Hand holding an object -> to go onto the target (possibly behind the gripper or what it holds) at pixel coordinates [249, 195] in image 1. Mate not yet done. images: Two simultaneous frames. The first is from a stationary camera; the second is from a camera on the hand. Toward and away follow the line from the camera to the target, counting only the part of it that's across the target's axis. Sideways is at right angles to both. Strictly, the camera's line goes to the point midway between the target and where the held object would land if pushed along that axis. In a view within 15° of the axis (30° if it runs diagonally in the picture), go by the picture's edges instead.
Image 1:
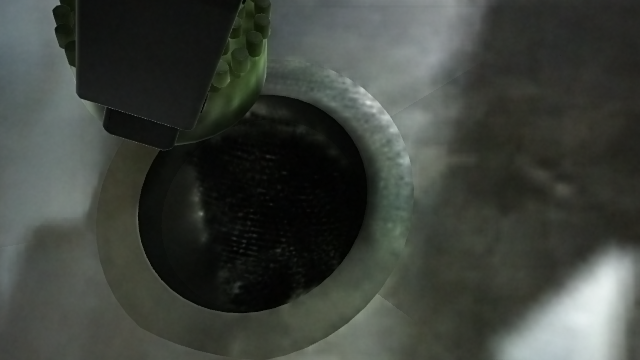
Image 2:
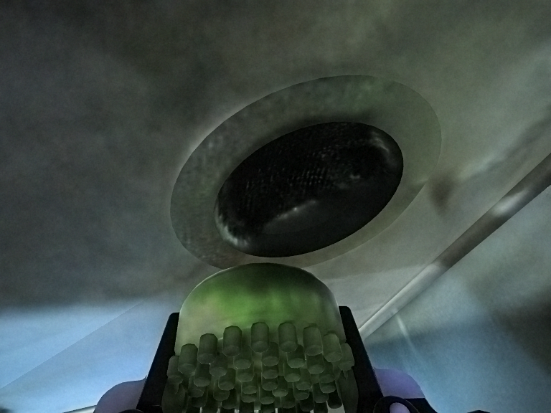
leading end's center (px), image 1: [174, 77]
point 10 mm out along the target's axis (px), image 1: [241, 184]
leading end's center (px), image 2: [260, 309]
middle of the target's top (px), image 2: [311, 205]
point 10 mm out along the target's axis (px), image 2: [319, 223]
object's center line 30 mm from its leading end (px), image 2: [263, 388]
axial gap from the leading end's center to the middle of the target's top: 31 mm
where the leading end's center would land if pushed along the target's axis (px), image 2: [245, 247]
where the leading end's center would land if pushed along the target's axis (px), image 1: [203, 121]
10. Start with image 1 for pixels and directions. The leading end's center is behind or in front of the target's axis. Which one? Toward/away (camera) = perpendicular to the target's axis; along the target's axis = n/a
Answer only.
behind
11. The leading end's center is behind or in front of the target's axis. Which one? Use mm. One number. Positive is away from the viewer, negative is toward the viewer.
38
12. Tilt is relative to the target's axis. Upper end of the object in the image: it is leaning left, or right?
right
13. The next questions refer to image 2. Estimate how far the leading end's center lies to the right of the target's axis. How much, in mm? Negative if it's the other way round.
-34
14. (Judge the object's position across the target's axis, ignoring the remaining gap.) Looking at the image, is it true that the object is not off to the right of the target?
Yes
